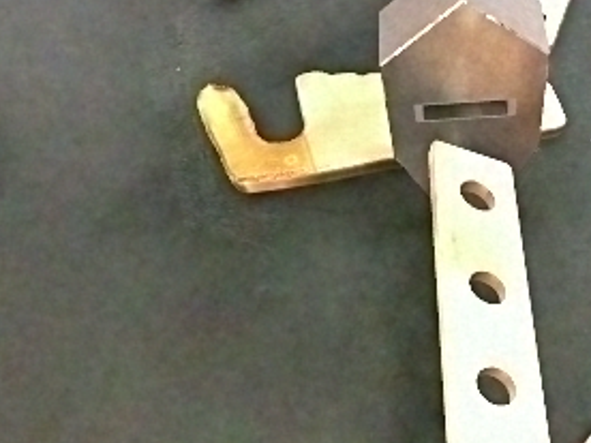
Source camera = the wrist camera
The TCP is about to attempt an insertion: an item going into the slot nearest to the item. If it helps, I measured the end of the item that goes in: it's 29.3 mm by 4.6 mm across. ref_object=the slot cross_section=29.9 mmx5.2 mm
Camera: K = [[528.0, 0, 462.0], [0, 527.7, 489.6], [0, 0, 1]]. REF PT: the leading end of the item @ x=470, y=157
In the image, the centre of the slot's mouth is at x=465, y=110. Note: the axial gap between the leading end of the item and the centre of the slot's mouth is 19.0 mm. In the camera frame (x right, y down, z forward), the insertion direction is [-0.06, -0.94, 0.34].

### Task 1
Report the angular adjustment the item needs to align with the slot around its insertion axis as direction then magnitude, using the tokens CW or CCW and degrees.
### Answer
CCW 23
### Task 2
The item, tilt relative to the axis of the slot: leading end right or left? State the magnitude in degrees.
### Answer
1° left
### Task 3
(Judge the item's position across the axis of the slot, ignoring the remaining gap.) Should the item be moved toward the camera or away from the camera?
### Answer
toward the camera
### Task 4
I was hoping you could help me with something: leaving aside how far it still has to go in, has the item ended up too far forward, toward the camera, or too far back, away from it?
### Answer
back
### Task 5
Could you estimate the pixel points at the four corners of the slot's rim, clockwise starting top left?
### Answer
x=422, y=105, x=508, y=99, x=507, y=114, x=423, y=120
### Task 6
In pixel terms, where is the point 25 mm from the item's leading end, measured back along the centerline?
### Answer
x=475, y=211
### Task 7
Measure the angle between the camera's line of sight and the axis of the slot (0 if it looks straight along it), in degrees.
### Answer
34
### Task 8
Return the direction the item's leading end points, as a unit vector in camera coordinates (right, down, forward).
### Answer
[-0.07, -0.93, 0.35]
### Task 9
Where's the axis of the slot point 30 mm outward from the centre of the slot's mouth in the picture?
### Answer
x=471, y=172
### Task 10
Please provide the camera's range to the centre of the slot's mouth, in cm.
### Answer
22.8 cm
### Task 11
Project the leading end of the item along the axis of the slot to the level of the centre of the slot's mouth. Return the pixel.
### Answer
x=466, y=118
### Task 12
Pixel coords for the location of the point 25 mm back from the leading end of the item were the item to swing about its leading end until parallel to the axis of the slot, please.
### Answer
x=475, y=212
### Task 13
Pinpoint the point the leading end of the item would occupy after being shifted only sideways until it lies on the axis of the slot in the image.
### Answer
x=469, y=148
